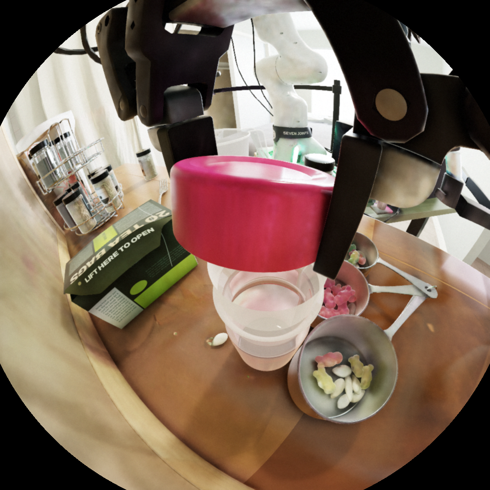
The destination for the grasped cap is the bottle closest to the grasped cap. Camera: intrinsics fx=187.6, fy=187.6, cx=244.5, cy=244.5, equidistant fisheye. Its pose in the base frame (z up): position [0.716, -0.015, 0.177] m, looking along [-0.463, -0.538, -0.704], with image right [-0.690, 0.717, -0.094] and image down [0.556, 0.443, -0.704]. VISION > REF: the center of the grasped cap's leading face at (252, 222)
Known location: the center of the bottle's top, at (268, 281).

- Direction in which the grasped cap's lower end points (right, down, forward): [-0.08, 0.84, 0.53]

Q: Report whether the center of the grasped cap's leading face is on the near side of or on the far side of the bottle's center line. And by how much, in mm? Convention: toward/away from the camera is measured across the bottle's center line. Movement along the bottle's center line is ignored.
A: Far side, 4.8 mm

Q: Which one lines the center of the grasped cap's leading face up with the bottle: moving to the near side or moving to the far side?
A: Near side
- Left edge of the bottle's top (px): (213, 283)
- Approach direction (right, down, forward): [0.09, 0.70, 0.70]

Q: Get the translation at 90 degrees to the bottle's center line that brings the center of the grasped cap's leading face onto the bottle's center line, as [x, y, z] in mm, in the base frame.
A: [0.0, 7.1, 0.0]
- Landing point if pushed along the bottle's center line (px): (256, 273)
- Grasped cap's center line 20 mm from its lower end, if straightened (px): (246, 167)

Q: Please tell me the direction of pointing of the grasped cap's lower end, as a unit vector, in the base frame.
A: [0.28, 0.03, -0.96]

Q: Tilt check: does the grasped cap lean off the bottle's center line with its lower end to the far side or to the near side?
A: Near side

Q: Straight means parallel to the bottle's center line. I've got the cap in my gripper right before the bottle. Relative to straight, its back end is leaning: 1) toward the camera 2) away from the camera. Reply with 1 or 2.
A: 2
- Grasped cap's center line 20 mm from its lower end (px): (258, 163)
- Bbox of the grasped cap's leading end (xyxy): [173, 198, 327, 273]
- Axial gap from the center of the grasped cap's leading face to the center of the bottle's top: 29.5 mm

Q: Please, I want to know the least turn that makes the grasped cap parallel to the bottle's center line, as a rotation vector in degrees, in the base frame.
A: [-2, 16, 0]

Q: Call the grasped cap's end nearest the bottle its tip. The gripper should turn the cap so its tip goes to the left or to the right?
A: So the tip goes to the right.

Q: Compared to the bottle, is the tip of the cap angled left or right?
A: Left.

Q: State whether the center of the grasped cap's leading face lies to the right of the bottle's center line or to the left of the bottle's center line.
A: Left

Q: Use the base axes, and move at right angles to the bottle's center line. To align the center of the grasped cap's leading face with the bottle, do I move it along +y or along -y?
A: +y
